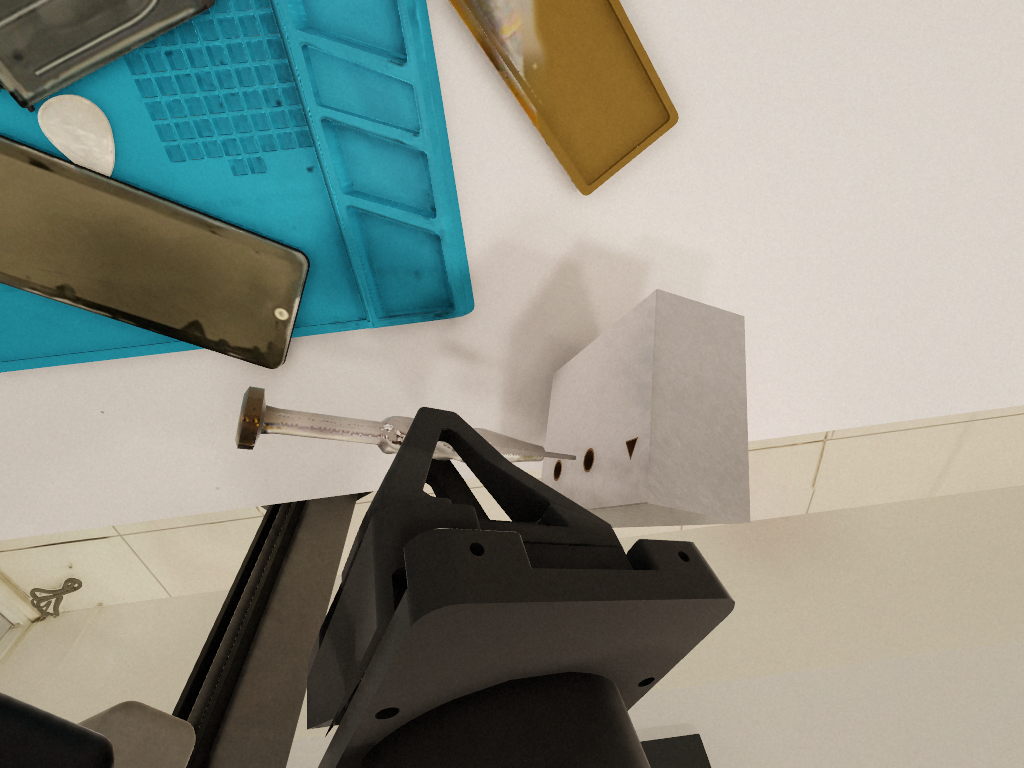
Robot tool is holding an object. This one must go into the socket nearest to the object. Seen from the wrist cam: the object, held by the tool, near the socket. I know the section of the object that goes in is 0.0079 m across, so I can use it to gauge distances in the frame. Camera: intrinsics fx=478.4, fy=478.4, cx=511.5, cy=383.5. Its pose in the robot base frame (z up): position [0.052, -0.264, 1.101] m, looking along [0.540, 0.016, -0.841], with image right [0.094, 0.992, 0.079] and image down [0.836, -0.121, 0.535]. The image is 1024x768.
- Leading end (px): (574, 457)
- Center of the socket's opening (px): (588, 460)
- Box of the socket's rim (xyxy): [584, 450, 593, 470]
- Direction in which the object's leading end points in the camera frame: [0.86, 0.17, 0.49]
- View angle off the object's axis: 52.0 degrees
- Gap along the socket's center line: 4.9 mm
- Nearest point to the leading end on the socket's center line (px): (578, 458)
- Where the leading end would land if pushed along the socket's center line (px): (585, 460)
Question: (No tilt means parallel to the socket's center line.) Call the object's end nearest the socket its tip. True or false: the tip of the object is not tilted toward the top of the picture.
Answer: False
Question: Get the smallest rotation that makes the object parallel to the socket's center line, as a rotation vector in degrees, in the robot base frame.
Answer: [13, -6, 6]
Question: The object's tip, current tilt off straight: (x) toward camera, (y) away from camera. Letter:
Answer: y
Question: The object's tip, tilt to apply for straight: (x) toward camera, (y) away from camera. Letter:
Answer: x
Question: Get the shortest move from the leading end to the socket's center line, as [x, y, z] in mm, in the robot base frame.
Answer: [-2.1, 1.0, 2.7]
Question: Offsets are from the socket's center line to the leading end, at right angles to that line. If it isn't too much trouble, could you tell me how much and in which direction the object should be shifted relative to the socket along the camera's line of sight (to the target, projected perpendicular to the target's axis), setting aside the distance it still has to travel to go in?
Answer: 3.6 mm toward the camera
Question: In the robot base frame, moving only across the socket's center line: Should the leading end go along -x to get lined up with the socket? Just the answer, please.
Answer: Yes
